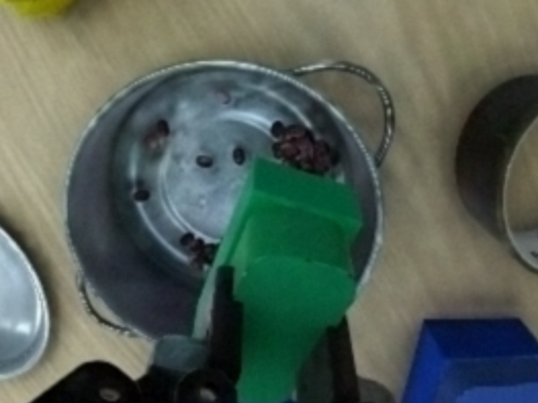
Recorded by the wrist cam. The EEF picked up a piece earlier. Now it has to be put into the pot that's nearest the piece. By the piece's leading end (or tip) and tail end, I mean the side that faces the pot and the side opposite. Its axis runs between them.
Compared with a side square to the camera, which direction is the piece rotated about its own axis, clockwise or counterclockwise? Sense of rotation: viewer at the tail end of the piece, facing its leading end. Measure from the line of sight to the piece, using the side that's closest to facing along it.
Clockwise

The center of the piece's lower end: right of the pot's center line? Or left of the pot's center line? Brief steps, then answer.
Leading end at (269, 252), pot at (219, 227)
Gap along the axis ≈ 23.4 mm
Pushed straight in, it lands at (268, 225)
Its miss has a component of 48.1 px right
Scale that way ≈ 2.76 px/mm
Offset = 48.1 / 2.76 = 17.4 mm
So: Right

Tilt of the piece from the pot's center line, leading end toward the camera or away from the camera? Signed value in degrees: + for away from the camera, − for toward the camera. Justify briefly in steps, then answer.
If it were straight, the piece would be seen about 25° from end-on
It's seen about 39° from end-on
Its tail end leans 39 - 25 = 14° away from the camera, so its leading end points toward the camera
So: -14

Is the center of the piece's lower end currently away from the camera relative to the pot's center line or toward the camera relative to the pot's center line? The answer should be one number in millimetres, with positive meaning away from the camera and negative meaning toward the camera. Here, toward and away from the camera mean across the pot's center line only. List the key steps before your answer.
Leading end at (269, 252), pot at (219, 227)
Gap along the axis ≈ 23.4 mm
Pushed straight in, it lands at (268, 225)
Its miss has a component of 6.0 px toward the camera
Scale that way ≈ 2.55 px/mm
Offset = 6.0 / 2.55 = 2.4 mm
So: -2.4
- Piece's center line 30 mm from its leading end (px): (269, 320)
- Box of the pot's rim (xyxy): [68, 66, 378, 356]
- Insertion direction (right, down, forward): [-0.02, -0.27, 0.96]
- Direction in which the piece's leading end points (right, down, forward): [-0.01, -0.48, 0.87]
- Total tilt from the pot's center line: 14°
